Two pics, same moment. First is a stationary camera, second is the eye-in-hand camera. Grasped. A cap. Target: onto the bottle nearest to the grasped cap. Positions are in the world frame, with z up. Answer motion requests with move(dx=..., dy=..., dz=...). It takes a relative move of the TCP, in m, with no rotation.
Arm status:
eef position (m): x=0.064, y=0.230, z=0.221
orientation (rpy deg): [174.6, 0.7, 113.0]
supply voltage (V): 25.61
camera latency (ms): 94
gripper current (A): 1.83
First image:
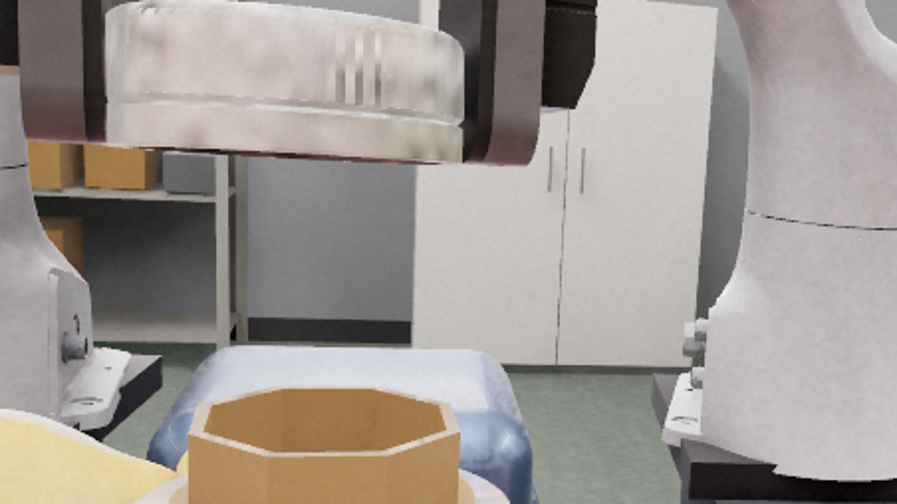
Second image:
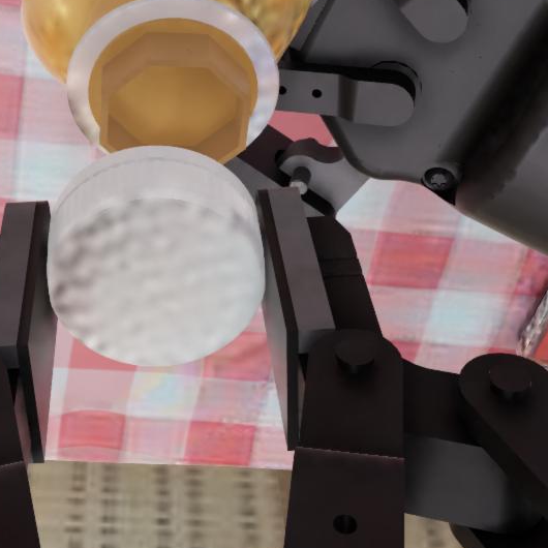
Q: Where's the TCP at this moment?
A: x=0.064, y=0.230, z=0.221
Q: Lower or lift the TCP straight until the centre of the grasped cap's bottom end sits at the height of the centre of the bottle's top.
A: move(dx=0.000, dy=0.000, dz=-0.029)
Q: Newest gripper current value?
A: 1.83 A
